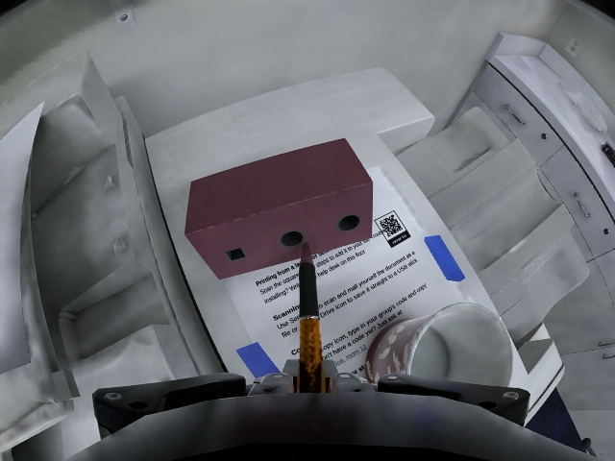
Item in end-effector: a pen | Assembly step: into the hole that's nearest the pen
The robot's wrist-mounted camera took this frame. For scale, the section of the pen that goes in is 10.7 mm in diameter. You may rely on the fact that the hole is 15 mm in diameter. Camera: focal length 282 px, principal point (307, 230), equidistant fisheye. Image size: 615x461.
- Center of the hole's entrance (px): (291, 239)
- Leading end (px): (305, 244)
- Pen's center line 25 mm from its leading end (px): (307, 275)
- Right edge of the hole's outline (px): (302, 236)
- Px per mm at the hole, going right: 1.5
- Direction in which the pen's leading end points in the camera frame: [-0.04, -0.76, 0.64]
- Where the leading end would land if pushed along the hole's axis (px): (304, 239)
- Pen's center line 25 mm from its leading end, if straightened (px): (314, 274)
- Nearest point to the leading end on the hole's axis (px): (292, 243)
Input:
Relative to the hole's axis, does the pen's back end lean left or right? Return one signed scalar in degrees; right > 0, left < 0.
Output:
-10
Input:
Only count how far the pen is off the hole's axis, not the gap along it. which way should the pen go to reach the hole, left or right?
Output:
left
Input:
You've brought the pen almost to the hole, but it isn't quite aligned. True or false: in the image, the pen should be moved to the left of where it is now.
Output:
True
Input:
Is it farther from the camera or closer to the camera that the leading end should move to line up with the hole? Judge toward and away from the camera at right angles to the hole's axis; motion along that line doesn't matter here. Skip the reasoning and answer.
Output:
Closer
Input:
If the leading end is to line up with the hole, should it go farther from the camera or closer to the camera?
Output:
Closer
